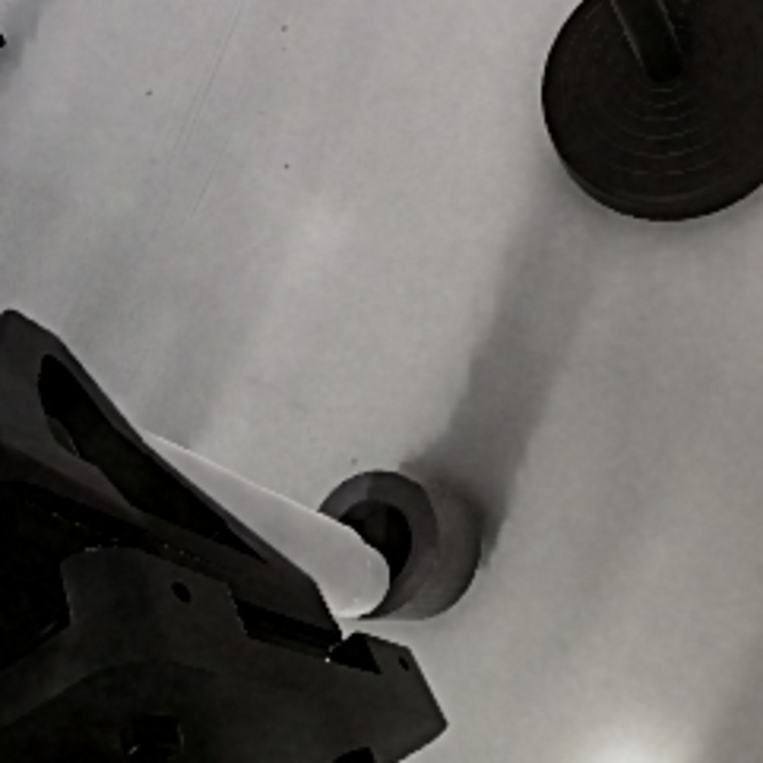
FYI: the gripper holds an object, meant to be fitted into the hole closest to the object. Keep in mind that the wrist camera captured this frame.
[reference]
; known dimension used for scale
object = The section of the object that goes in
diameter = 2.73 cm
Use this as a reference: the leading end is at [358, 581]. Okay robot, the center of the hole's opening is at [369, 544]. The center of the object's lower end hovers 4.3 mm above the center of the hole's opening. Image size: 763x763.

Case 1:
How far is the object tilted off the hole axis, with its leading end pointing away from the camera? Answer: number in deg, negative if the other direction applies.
-0.1
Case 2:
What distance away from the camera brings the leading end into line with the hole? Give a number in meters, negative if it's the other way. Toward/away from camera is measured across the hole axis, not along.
+0.0009
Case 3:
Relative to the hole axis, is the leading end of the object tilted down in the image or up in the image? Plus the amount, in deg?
5.4° down
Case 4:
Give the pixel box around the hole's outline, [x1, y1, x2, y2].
[330, 498, 411, 589]
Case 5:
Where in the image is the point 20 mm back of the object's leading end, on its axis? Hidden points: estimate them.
[329, 572]
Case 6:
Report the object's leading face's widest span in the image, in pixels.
72
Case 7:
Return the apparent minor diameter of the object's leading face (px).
61
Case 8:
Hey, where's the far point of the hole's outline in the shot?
[331, 538]
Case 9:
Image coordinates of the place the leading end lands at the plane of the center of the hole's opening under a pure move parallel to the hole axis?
[364, 582]
